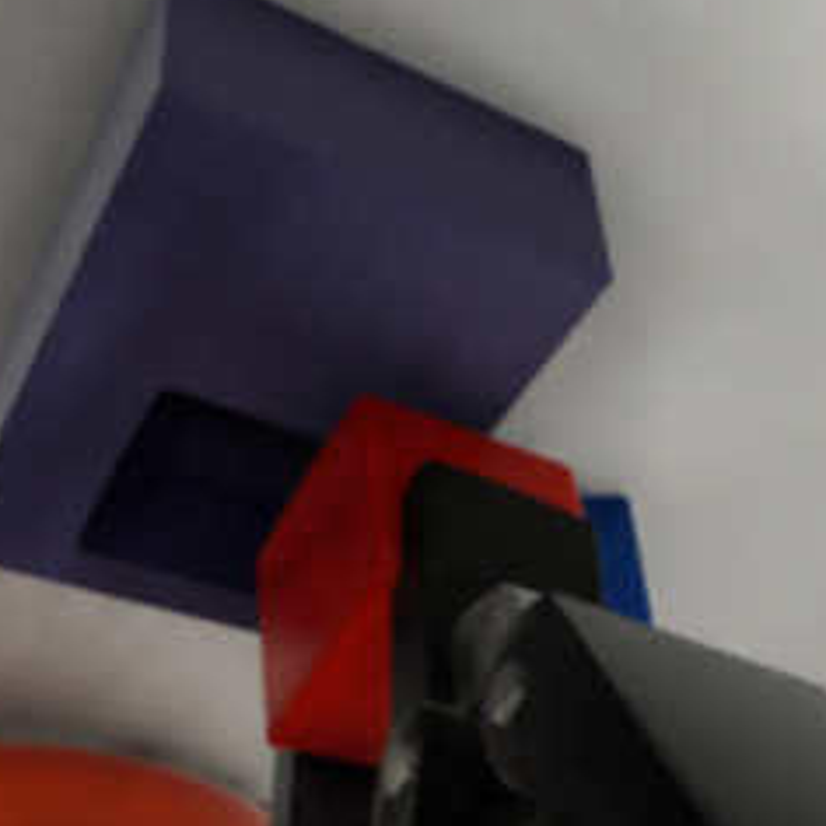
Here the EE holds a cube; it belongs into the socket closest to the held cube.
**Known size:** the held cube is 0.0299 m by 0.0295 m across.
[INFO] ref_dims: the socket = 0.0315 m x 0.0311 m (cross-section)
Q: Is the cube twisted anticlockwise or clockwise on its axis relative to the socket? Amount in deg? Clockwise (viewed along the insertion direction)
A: 1° clockwise
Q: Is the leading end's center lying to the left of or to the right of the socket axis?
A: Right
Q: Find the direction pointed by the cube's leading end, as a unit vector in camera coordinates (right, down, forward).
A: [-0.17, -0.74, 0.66]
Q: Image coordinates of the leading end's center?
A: [411, 511]
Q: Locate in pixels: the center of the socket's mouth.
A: [236, 507]
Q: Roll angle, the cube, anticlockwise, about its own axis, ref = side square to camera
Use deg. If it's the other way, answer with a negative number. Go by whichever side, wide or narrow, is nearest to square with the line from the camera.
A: -34
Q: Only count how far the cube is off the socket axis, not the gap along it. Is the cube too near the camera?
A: Yes
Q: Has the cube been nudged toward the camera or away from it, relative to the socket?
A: Toward it
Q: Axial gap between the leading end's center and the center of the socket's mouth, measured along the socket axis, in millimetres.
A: 4.3 mm
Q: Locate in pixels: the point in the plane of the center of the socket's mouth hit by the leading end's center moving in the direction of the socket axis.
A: [409, 485]
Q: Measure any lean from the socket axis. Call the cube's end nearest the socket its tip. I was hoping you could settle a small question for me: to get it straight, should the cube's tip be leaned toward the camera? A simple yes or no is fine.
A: Yes
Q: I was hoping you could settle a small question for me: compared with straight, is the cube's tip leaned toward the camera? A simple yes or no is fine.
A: No
